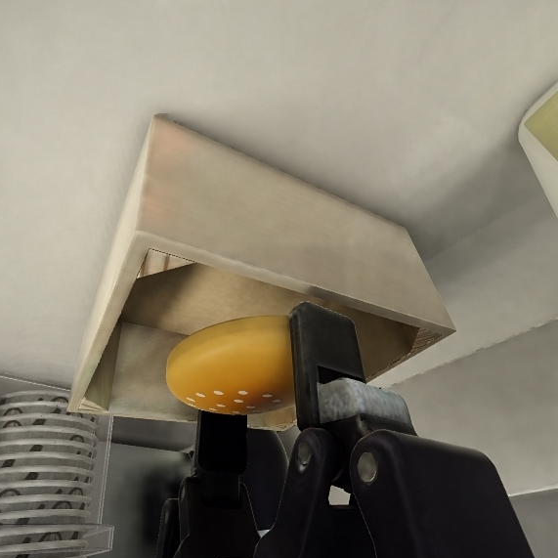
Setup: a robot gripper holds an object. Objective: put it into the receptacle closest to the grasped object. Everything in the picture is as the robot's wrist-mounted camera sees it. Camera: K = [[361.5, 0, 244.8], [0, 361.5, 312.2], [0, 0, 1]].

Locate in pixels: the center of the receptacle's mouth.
(242, 375)
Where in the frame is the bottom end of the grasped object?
(256, 357)
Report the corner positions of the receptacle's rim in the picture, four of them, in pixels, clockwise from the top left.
(148, 246), (442, 333), (281, 428), (77, 410)
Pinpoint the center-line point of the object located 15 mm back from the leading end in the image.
(261, 394)
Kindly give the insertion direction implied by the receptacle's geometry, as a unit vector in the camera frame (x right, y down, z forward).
[-0.09, -0.81, 0.58]
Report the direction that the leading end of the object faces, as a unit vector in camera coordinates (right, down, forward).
[-0.10, -0.85, 0.51]
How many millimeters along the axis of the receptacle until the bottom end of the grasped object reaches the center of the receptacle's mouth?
6.0 mm
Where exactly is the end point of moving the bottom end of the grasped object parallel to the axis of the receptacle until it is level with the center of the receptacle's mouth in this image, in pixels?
(254, 343)
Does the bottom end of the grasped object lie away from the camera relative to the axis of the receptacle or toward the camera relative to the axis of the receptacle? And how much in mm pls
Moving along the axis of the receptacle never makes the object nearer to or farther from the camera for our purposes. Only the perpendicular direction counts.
toward, 27.7 mm
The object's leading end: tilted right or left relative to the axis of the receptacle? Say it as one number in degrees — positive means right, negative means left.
-1
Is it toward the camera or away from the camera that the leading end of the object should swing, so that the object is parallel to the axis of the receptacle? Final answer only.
away
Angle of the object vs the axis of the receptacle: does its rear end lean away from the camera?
yes
